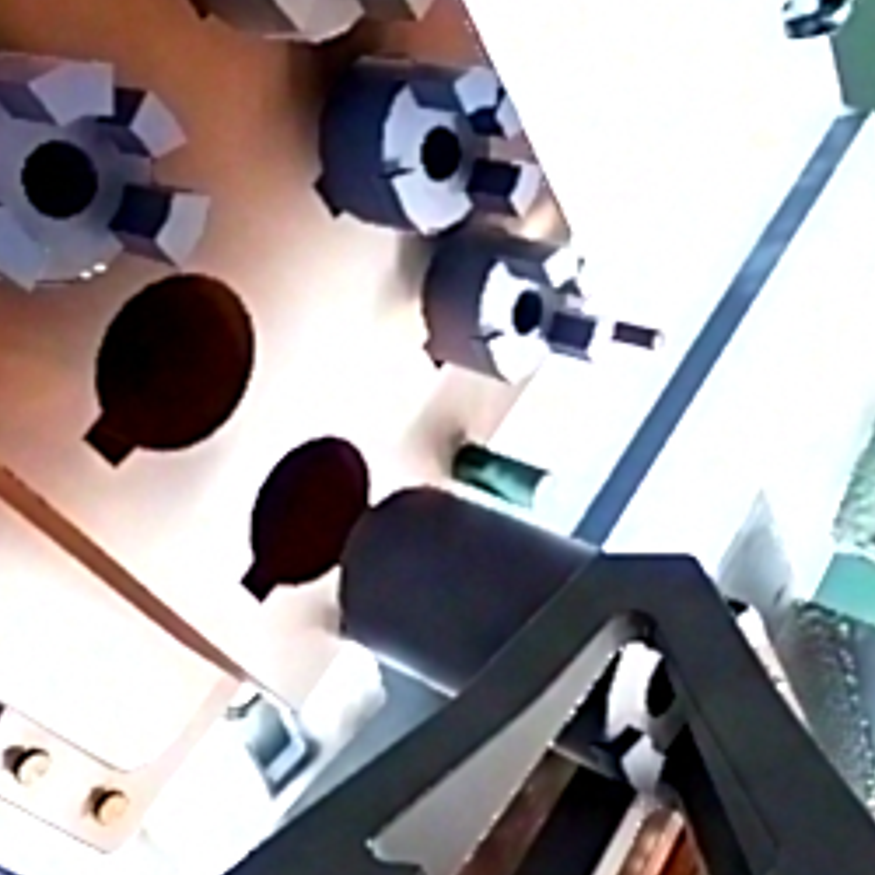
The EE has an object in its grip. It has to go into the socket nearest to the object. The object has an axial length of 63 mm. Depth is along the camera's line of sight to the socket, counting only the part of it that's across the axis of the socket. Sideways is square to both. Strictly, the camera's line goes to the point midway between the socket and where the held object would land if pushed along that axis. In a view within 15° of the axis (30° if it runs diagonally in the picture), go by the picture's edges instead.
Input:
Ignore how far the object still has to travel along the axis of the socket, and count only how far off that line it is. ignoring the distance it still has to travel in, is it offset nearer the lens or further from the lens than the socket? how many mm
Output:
nearer the lens, 7.1 mm
